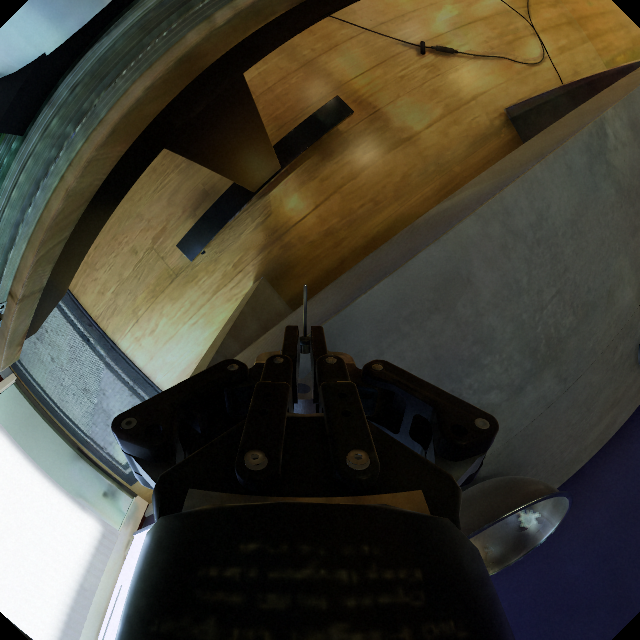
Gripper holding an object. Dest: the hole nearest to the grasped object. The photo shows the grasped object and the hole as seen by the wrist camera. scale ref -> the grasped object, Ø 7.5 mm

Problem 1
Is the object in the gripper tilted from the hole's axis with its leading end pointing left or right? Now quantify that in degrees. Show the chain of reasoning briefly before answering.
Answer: Leading end at (304, 351)
30 mm back along its center line: (305, 299)
If it were straight, that would be at (311, 300)
The difference has a component of 6.5 px left
At about 1.9 px/mm, that's 6.5 / 1.9 = 3.4 mm
Its tail end leans asin(3.4 / 30) = 7° that way, so its leading end points right
=> Right, 7°
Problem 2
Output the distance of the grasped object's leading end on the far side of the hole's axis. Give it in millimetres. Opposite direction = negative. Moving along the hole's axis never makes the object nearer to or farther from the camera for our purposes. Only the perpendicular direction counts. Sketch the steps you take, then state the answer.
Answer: Leading end at (304, 351), hole at (301, 388)
Gap along the axis ≈ 22.5 mm
Pushed straight in, it lands at (300, 385)
Its miss has a component of 2.8 px away from the camera
Scale that way ≈ 0.89 px/mm
Offset = 2.8 / 0.89 = 3.1 mm
=> 3.1
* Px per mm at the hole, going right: 1.7
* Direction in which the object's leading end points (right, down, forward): [-0.03, 0.94, 0.35]
